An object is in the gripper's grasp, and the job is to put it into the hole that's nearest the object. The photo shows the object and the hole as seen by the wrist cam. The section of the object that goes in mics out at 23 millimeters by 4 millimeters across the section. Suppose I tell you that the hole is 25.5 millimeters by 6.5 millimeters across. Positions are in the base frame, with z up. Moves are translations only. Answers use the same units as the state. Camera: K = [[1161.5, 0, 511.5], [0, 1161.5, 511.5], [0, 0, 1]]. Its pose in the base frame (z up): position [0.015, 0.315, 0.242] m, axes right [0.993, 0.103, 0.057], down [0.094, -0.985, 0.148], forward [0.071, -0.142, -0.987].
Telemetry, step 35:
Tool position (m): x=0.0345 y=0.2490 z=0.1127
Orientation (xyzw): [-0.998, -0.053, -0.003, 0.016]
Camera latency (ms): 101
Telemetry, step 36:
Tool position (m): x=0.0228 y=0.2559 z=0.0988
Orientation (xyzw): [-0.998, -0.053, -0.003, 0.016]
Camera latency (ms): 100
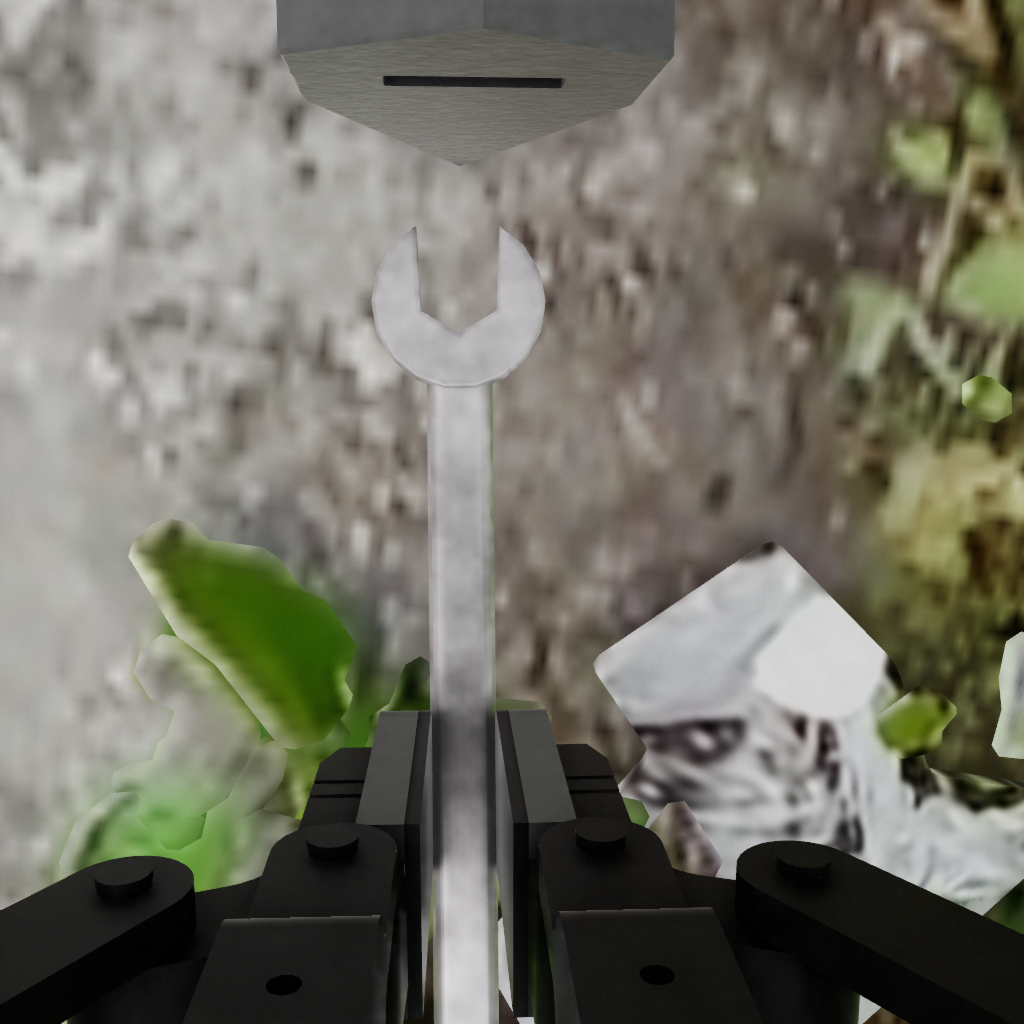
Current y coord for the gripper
0.2559 m
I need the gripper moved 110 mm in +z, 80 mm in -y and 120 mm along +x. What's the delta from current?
x=0.1200 y=-0.0800 z=0.1100
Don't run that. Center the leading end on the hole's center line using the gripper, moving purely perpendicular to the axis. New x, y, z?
x=0.0253 y=0.2562 z=0.0866
